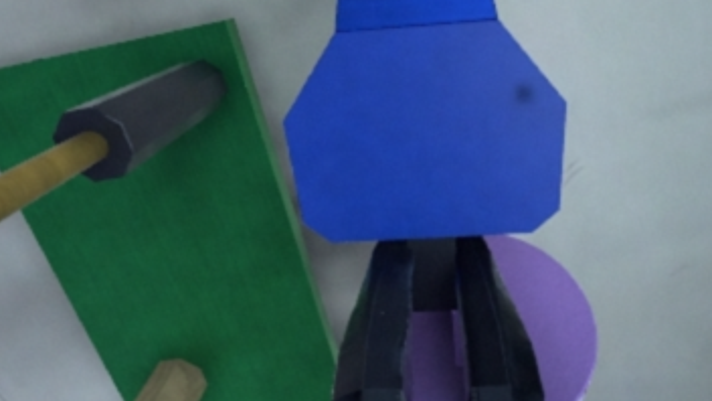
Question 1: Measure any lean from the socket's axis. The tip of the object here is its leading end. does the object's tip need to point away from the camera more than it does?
yes
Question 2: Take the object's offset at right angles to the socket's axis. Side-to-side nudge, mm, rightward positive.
12.7 mm
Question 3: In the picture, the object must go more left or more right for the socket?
More right
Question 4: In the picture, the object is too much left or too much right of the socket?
Too much left
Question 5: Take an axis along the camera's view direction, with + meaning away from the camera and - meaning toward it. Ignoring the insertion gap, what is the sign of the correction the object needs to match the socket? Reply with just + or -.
-
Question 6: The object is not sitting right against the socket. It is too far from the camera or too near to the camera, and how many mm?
Too far from the camera, by 6.8 mm.
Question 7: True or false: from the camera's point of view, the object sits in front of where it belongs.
False
